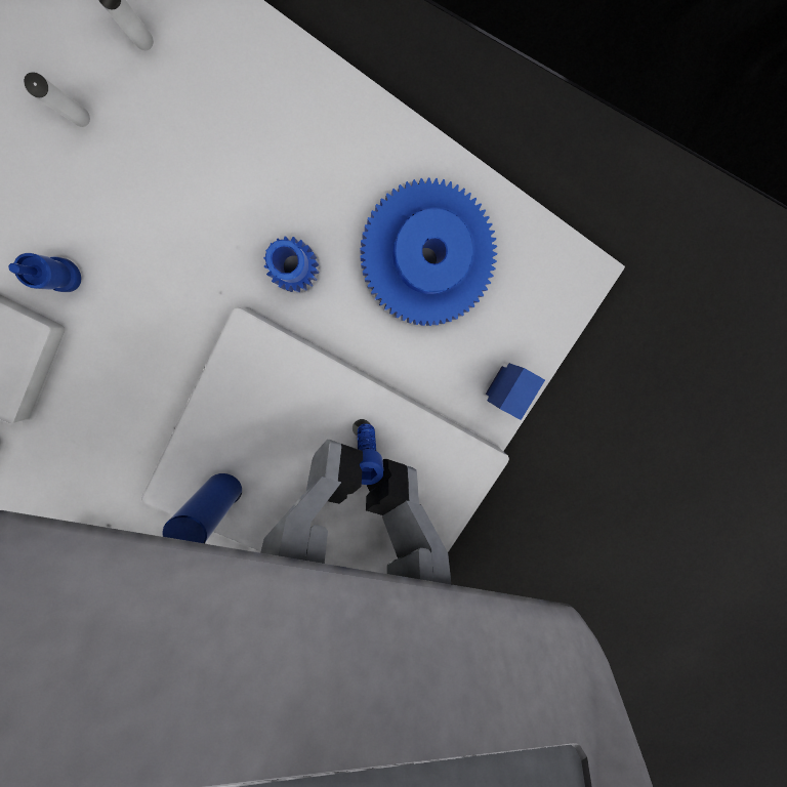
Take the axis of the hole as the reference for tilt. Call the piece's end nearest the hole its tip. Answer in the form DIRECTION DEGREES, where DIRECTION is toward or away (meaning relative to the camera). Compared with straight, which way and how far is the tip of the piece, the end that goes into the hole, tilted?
toward 20
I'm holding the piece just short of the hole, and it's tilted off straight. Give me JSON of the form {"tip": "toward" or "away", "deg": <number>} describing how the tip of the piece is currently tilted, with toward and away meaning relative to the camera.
{"tip": "toward", "deg": 20}
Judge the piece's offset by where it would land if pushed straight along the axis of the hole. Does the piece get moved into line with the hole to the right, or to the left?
left
